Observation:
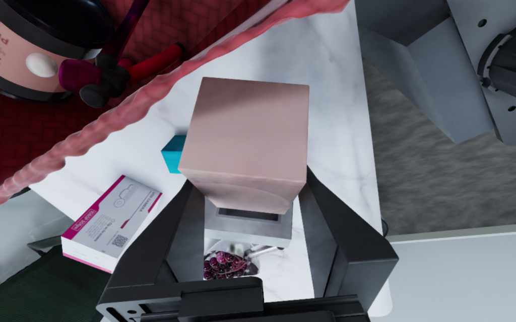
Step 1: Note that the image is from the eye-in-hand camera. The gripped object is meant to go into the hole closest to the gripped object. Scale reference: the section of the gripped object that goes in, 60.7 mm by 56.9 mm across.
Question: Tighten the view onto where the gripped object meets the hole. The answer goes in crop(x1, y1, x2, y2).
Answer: crop(150, 60, 390, 300)
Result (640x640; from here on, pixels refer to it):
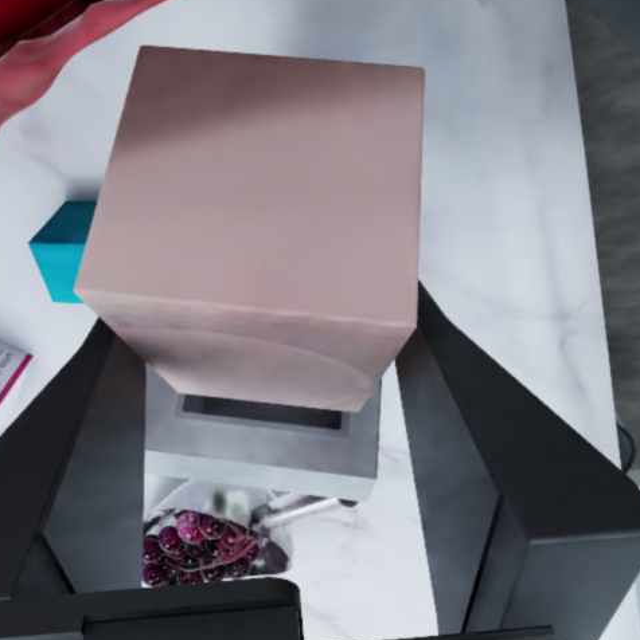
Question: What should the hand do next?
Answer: Tilt the gripped object's back end 9.3° away from the camera, pivoting on its leading end. Shift the gripped object 4.0 mm left and 5.5 mm away from the camera. Then push it straight in.
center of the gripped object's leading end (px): [277, 321]
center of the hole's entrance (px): [271, 350]
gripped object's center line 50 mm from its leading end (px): [272, 266]
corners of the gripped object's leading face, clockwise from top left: [205, 239], [369, 255], [359, 413], [177, 393]
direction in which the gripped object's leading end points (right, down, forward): [0.01, 0.38, 0.93]
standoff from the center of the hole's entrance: 36.8 mm
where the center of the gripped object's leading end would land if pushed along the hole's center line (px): [282, 361]
